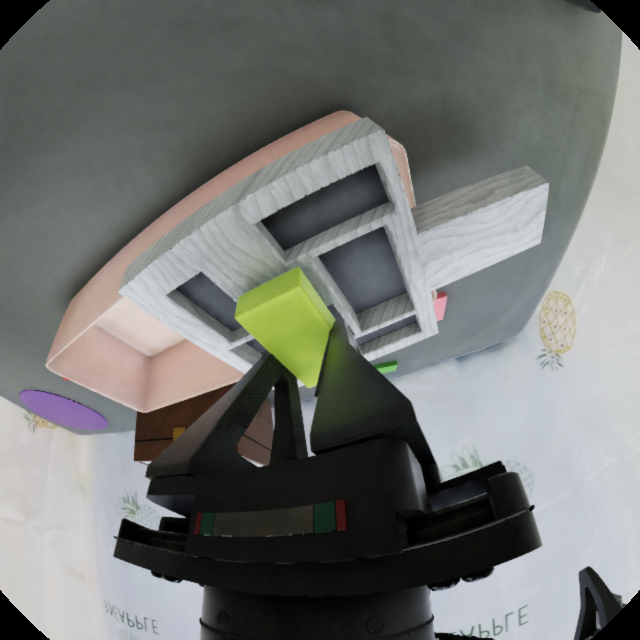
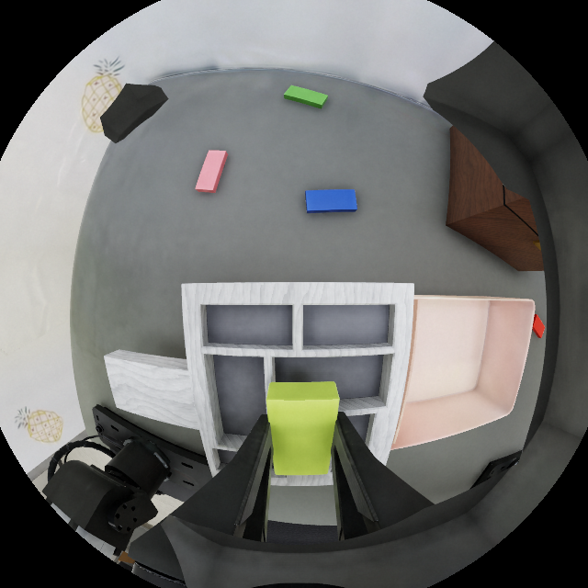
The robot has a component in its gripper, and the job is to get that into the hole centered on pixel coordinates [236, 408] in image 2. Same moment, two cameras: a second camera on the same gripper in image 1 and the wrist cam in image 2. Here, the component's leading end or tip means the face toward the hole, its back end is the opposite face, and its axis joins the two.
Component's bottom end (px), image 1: [303, 326]
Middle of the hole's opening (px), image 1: [373, 289]
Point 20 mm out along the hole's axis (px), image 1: [386, 324]
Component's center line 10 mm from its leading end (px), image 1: [304, 343]
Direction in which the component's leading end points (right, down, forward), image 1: [-0.09, -0.70, 0.71]
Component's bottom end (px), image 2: [301, 426]
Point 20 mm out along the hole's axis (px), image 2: [226, 430]
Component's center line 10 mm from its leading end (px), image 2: [302, 441]
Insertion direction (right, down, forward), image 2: [0.02, -0.06, 1.00]
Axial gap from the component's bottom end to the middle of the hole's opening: 7.3 mm
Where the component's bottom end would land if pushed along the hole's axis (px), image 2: [301, 418]
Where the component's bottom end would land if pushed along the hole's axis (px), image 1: [300, 313]

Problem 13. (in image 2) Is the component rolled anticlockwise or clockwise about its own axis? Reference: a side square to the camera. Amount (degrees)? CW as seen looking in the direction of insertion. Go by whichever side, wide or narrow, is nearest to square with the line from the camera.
Clockwise, 1°

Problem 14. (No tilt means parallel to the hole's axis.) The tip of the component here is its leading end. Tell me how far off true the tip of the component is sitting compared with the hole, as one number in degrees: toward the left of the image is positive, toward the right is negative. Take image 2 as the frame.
2°

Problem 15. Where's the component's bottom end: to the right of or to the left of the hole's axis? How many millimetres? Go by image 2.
Right, 34.5 mm

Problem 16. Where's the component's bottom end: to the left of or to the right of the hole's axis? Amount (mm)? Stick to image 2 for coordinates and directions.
Right, 34.5 mm

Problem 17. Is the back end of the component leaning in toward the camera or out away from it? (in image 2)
away

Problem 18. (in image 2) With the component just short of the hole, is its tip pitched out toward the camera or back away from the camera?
Out toward the camera

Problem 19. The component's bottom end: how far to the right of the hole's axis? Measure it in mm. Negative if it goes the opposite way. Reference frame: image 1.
-34.5

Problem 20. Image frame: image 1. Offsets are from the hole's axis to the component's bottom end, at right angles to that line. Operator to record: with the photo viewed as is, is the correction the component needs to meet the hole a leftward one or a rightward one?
Rightward
